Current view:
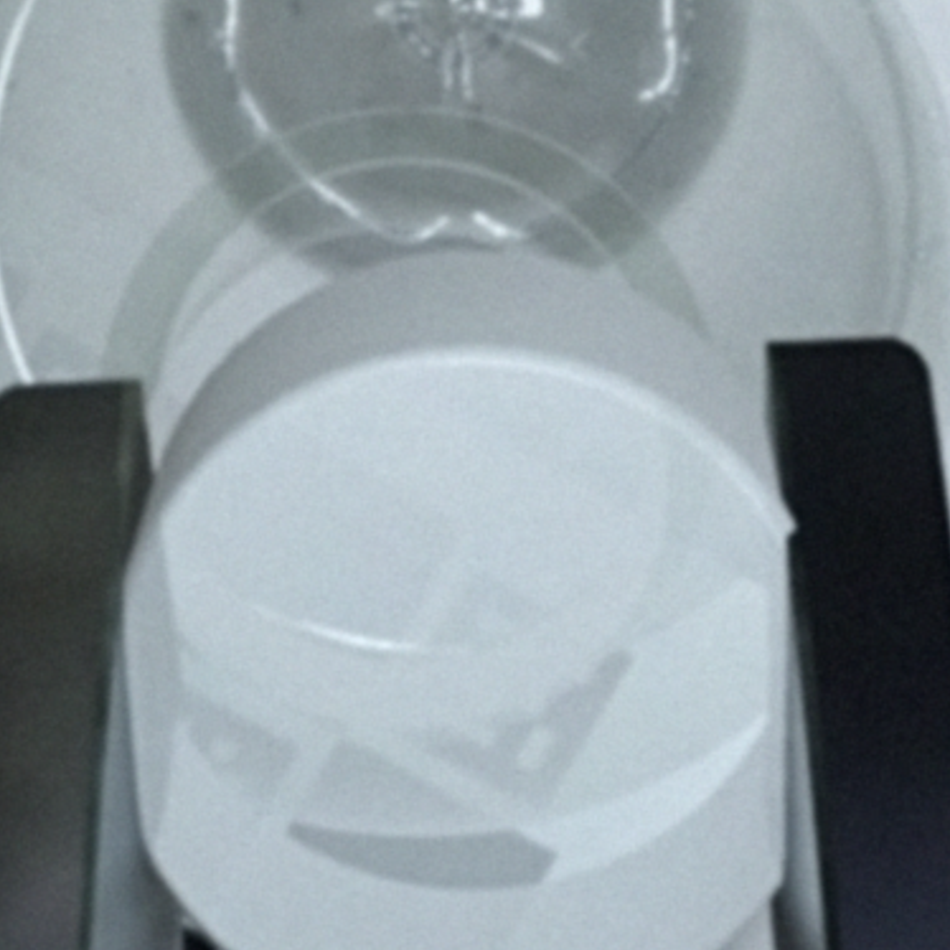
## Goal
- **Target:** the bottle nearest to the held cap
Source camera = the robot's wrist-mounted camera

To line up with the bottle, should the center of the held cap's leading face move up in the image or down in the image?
Up
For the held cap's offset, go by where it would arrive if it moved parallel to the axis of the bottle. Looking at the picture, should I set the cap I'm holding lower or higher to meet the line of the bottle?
higher
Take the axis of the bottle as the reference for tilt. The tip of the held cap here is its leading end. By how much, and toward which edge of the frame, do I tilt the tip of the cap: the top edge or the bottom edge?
4° toward the bottom edge
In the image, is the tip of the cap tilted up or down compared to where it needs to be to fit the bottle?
up
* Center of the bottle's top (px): (408, 423)
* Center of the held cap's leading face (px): (473, 575)
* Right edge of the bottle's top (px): (724, 423)
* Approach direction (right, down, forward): [-0.01, -0.13, 0.99]
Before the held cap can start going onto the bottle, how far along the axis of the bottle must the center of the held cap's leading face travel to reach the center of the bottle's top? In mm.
Can't tell exactly when looking along the axis: roughly 20 to 42 mm. A side view would help.
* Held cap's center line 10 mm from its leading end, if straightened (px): (472, 629)
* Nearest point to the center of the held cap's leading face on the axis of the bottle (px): (393, 561)
